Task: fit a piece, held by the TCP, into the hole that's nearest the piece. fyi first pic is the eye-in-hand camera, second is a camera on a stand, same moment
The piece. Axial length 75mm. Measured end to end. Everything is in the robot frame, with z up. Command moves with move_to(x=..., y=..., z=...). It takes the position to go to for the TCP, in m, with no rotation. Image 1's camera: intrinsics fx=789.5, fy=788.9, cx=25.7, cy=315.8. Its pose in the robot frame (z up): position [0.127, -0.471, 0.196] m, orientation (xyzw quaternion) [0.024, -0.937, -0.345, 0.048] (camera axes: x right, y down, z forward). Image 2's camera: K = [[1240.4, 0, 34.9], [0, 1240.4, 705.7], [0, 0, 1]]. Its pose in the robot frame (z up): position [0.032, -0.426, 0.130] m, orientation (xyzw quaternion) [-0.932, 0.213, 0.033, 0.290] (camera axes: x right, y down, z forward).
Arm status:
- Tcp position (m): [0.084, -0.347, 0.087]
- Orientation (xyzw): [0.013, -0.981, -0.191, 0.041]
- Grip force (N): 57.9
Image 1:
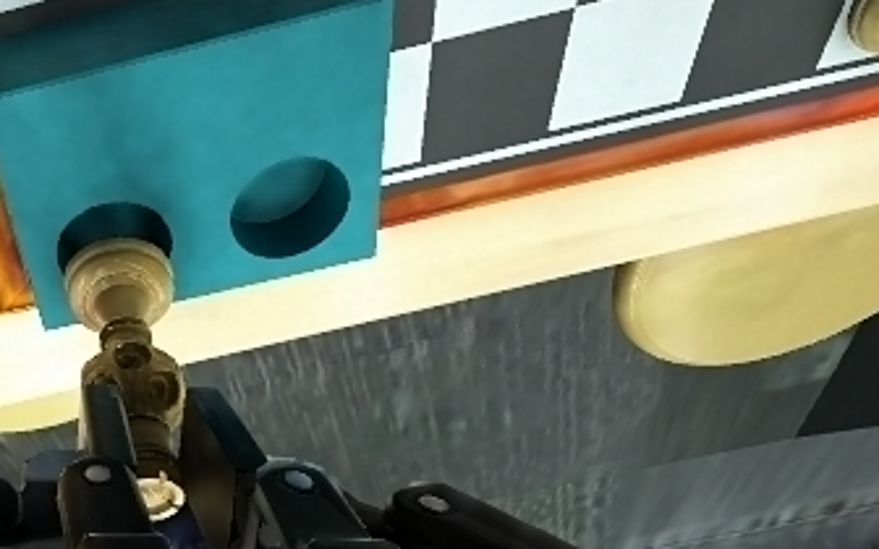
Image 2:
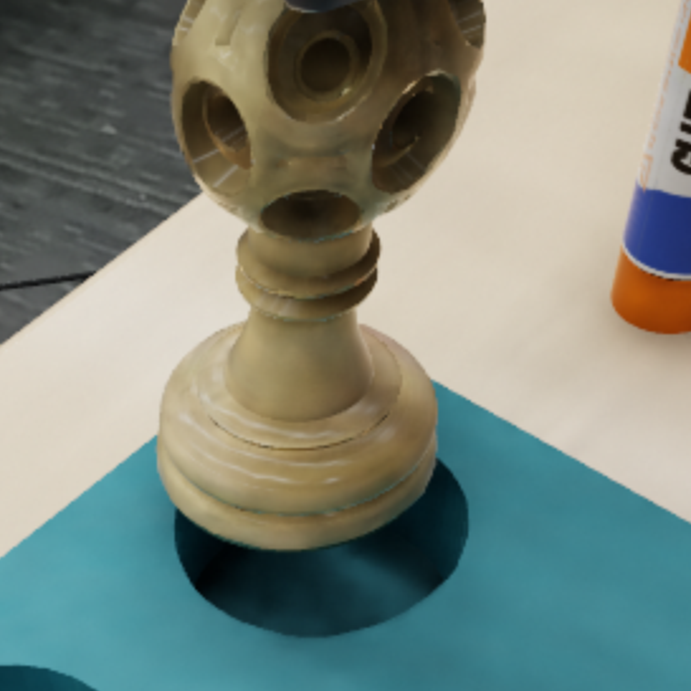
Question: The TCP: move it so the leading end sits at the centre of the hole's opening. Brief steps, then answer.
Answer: Now at [0.084, -0.347, 0.087]
Move by [0.001, -0.004, -0.007]
x: 0.084 + 0.001 = 0.085
y: -0.347 - 0.004 = -0.351
z: 0.087 - 0.007 = 0.080
Answer: move_to(x=0.085, y=-0.351, z=0.080)
